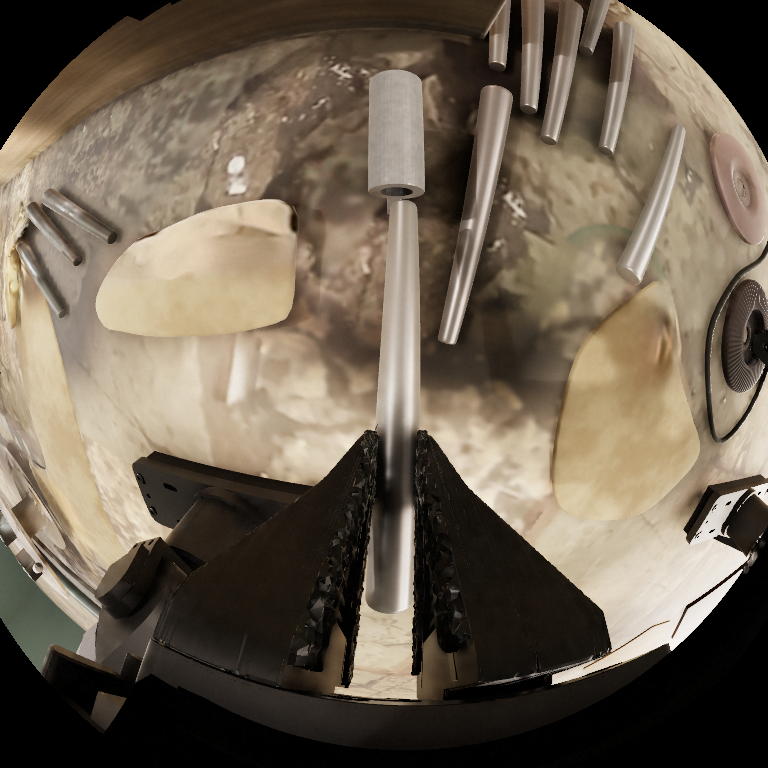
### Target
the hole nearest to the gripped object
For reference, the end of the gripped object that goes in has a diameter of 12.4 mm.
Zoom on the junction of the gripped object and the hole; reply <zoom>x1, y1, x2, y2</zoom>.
<zoom>300, 140, 470, 310</zoom>
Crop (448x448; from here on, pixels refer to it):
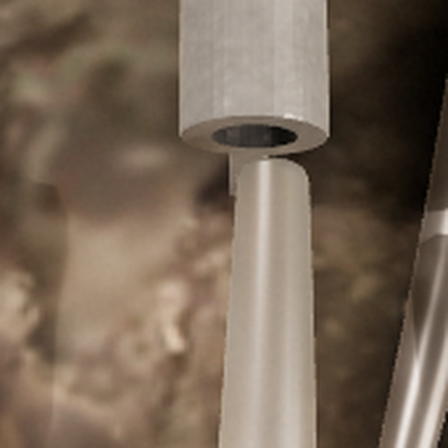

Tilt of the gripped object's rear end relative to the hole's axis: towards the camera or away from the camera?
towards

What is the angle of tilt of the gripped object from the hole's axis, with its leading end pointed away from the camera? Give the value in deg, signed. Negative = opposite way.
22

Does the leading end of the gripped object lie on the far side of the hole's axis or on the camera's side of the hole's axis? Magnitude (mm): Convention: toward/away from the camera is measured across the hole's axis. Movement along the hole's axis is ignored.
2.1 mm to the camera's side

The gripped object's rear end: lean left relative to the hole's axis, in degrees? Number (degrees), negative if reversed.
1

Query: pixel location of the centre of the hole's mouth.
[254, 136]

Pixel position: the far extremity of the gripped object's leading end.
[272, 193]

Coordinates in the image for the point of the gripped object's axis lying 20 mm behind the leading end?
[271, 289]

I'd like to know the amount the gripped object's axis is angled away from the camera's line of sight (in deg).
54

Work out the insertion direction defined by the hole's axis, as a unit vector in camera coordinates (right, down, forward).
[0.00, -0.95, -0.32]

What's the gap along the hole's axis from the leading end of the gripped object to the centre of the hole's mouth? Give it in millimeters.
6.8 mm

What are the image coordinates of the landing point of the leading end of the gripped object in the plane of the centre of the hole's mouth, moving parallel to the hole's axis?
[273, 133]
